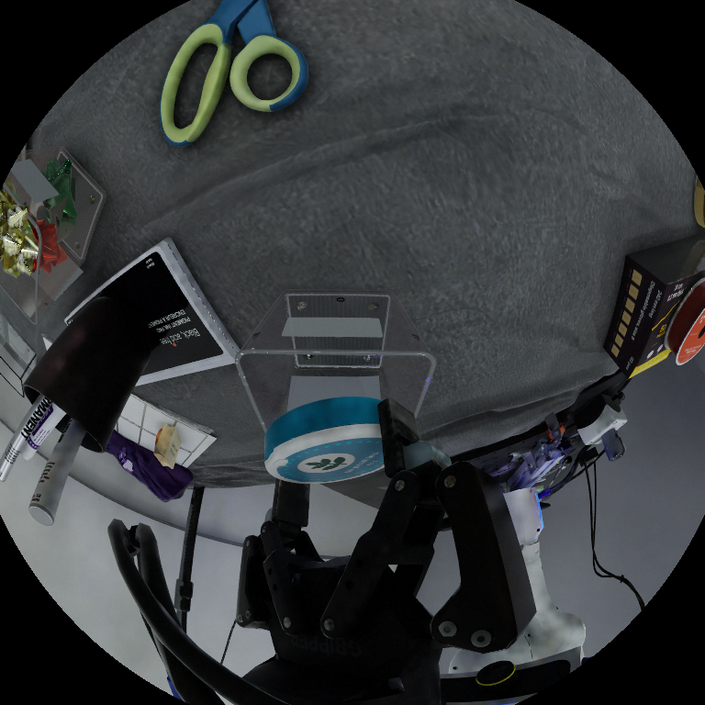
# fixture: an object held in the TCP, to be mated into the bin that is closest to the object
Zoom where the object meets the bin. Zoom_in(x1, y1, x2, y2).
zoom_in(170, 160, 580, 570)
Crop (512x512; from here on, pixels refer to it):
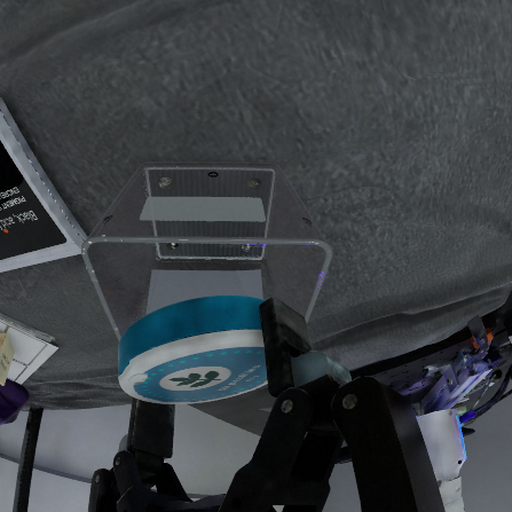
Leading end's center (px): (203, 338)
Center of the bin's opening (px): (206, 316)
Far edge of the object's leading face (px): (202, 366)
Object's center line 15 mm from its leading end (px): (210, 368)
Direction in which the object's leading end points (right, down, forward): [-0.21, -0.73, 0.65]
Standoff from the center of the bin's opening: 12.1 mm
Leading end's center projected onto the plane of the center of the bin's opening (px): (204, 315)
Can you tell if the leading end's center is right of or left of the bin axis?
Left
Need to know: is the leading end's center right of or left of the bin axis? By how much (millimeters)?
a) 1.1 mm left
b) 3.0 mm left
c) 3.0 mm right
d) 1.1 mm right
a
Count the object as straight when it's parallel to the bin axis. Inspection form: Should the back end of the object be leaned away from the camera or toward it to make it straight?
The back end should be leaned 4° toward the camera.
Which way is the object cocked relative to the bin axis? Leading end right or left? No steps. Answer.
Left
